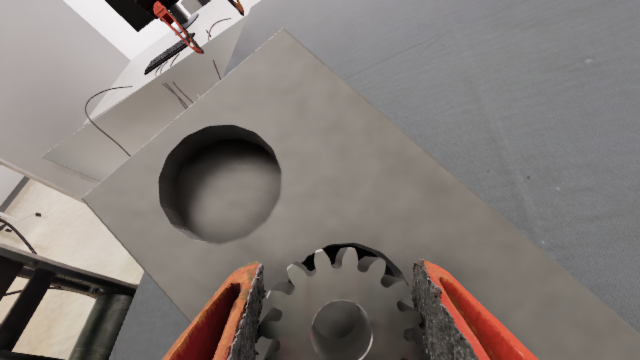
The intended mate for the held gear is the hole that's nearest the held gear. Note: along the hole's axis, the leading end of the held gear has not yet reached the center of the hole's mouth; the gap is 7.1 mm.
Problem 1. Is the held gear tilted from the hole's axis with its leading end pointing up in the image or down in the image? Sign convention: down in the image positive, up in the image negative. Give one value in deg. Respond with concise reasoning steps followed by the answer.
Leading end at (335, 313)
20 mm back along its center line: (340, 327)
If it were straight, that would be at (339, 325)
The difference has a component of 1.8 px down in the image
At about 4.04 px/mm, that's 1.8 / 4.04 = 0.4 mm
Its back end leans asin(0.4 / 20) = 1° that way, so its leading end points up in the image
Answer: -1
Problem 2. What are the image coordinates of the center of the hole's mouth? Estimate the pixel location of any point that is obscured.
(348, 310)
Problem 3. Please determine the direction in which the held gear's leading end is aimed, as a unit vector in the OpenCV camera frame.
[-0.02, 0.22, 0.98]
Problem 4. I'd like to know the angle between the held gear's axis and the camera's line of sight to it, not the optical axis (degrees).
11°
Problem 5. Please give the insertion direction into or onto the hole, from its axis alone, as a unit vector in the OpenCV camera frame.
[-0.02, 0.24, 0.97]
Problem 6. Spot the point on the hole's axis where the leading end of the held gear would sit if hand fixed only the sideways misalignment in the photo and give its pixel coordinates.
(350, 314)
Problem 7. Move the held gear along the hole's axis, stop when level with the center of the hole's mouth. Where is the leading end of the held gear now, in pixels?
(333, 310)
